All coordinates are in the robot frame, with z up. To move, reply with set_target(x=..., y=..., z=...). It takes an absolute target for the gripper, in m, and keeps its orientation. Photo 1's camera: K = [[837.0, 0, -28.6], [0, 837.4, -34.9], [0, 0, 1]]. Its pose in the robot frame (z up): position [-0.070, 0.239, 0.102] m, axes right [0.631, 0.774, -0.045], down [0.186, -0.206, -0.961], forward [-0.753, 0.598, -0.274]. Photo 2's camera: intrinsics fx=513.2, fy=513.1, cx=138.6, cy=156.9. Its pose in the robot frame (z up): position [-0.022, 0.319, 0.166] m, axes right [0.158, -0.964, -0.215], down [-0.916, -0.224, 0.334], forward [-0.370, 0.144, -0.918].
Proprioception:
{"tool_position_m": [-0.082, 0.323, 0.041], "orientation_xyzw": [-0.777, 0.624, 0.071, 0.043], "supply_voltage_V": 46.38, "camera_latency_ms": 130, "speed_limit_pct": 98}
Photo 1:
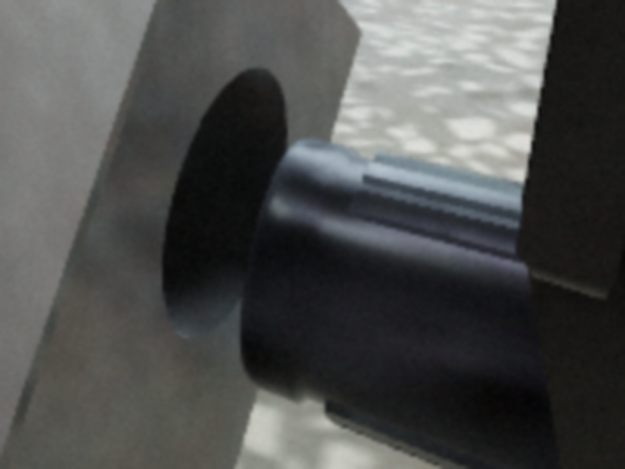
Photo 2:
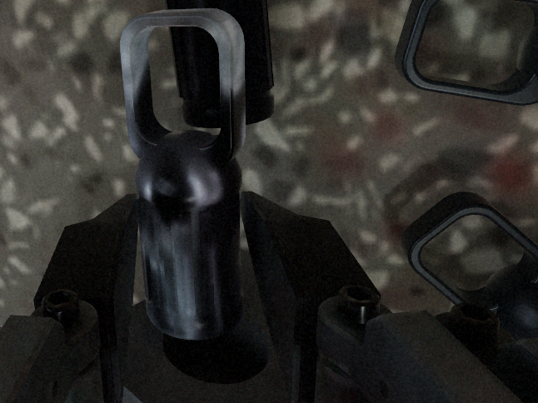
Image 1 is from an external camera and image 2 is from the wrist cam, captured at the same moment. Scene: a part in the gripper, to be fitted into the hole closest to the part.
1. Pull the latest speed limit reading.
98%

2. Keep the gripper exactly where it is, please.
set_target(x=-0.082, y=0.323, z=0.041)

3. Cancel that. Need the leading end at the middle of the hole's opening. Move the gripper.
set_target(x=-0.084, y=0.316, z=0.050)
